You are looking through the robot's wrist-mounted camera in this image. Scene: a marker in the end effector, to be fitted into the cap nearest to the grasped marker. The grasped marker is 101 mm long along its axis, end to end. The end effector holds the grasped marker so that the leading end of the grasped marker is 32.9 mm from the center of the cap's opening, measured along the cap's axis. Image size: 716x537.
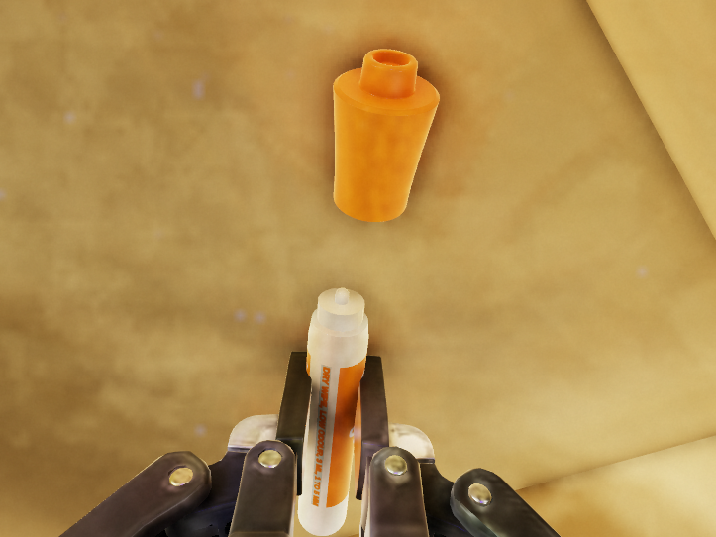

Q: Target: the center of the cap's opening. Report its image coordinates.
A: (370, 198)
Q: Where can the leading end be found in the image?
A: (342, 289)
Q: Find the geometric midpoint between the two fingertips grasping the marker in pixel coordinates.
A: (333, 375)
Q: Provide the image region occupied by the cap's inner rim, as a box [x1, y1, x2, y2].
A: [337, 180, 403, 219]
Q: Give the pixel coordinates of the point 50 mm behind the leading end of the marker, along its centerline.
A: (330, 419)
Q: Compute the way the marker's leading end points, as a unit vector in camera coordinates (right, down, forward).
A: [0.08, -0.85, -0.52]
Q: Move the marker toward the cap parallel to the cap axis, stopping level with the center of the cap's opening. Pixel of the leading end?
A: (355, 184)
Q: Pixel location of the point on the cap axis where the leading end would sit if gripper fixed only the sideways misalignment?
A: (354, 303)
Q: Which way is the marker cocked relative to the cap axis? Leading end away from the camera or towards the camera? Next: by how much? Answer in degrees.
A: away, 13°
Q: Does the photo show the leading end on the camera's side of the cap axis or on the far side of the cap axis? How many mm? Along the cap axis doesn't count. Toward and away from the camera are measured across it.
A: far side, 4.4 mm
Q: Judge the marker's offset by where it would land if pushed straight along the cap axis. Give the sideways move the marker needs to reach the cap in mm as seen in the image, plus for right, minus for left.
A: +3.5 mm
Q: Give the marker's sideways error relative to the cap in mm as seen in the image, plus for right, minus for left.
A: -3.5 mm
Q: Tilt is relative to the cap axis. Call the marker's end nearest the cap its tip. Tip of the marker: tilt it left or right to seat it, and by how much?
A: Right by 2°
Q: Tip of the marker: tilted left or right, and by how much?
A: Left by 2°
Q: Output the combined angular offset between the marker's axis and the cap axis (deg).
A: 13°
